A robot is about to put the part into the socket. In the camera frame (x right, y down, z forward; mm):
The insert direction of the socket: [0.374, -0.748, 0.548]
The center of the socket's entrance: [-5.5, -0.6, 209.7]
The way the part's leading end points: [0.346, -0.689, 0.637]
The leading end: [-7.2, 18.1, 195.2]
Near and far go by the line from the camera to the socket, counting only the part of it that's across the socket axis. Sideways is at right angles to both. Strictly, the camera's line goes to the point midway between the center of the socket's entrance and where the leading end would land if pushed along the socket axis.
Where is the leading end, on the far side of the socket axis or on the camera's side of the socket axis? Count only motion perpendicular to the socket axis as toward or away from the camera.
Camera's side
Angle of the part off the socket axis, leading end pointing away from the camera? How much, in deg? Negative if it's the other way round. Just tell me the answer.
+6
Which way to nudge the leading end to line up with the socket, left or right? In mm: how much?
Left, 6.8 mm
